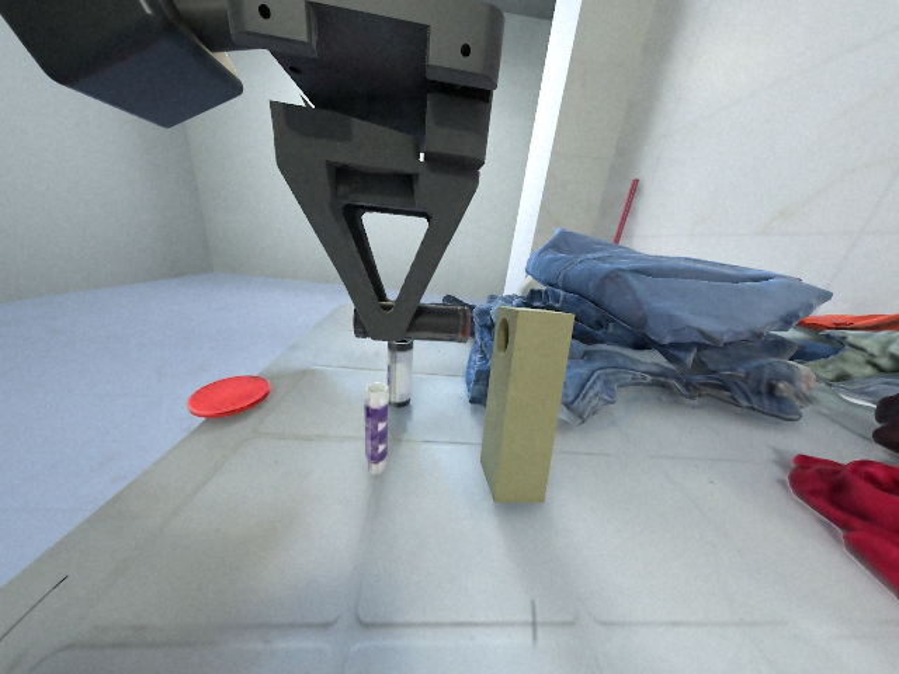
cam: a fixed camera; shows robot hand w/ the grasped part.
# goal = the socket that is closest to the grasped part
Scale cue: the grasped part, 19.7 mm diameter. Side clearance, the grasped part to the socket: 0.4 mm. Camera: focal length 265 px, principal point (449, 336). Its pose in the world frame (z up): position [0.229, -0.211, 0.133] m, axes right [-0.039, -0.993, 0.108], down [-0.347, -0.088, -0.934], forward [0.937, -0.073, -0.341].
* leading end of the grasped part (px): (466, 325)
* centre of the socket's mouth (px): (502, 336)
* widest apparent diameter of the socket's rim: 37 px
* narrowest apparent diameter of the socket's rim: 12 px
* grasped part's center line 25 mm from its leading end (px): (420, 322)
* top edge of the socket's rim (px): (504, 317)
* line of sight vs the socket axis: 72°
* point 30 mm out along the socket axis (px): (448, 332)
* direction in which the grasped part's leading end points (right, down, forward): [0.99, 0.05, 0.13]
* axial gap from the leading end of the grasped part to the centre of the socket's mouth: 20.6 mm
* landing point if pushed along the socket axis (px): (503, 328)
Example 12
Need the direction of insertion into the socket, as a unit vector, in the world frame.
[0.05, -1.00, 0.00]
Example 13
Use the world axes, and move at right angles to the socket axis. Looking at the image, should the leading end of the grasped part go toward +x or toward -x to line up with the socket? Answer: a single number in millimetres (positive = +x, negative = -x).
-1.2
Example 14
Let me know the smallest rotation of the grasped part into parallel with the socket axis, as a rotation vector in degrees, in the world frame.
[1, 0, -1]
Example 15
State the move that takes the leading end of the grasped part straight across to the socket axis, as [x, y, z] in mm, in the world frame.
[-1.2, -0.1, -4.4]
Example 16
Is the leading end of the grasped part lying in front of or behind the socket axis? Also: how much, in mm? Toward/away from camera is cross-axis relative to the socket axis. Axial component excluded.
Unclear from this view: somewhere between 5.0 mm in front and 6.0 mm behind. A closer look or another angle would help.
